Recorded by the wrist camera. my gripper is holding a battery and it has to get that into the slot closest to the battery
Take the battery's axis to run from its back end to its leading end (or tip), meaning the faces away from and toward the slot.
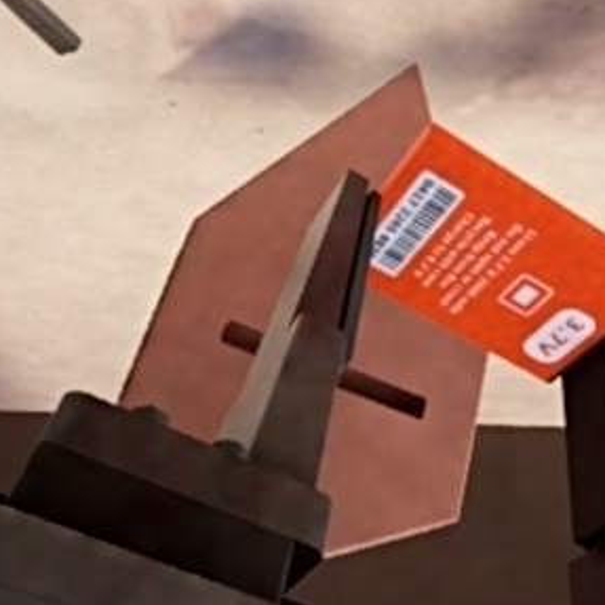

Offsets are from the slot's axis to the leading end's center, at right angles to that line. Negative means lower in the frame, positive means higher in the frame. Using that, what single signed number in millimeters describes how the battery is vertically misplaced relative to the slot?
-1 mm

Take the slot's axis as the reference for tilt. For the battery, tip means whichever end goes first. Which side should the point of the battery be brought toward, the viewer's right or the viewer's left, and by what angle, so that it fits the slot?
The viewer's right, 7°

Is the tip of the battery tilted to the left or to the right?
The tip is tilted to the left.

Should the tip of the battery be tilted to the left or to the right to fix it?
The tip should be tilted to the right.

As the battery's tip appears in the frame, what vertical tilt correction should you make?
Tip tilted up

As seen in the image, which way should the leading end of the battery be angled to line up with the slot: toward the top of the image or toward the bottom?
top

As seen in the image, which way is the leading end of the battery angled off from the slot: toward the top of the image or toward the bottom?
bottom

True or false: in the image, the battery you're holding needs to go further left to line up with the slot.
True

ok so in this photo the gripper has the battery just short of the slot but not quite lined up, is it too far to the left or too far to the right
too far to the right

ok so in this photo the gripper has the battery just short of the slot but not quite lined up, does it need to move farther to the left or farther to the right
farther to the left

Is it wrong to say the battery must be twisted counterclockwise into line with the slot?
No

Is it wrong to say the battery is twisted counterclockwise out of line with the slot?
Yes
